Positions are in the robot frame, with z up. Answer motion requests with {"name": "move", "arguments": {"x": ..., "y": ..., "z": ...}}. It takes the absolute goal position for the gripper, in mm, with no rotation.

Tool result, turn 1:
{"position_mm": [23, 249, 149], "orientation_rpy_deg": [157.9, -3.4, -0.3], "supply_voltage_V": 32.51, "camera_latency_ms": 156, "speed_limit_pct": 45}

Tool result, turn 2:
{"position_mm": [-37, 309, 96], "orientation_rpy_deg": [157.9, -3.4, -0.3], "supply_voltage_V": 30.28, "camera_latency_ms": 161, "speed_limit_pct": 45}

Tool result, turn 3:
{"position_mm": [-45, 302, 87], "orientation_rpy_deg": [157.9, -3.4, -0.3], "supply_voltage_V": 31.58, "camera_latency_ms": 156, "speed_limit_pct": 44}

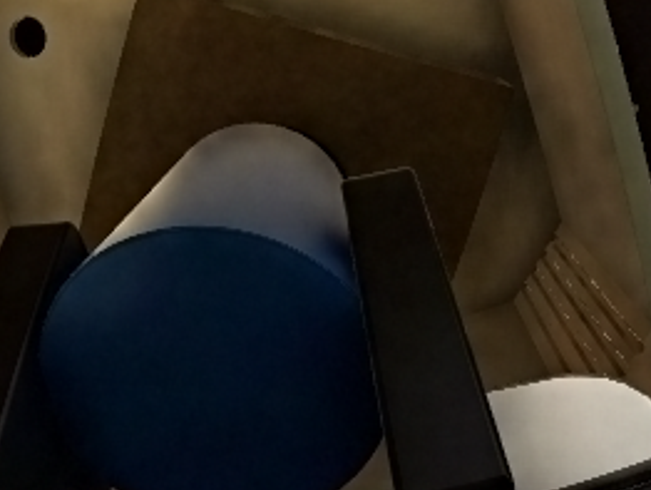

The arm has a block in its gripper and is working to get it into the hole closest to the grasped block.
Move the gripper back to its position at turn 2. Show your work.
Now at [-45, 302, 87]
Move by [8, 7, 9]
x: -45 + 8 = -37
y: 302 + 7 = 309
z: 87 + 9 = 96
=> {"name": "move", "arguments": {"x": -37, "y": 309, "z": 96}}
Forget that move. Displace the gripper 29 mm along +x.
{"name": "move", "arguments": {"x": -16, "y": 302, "z": 87}}
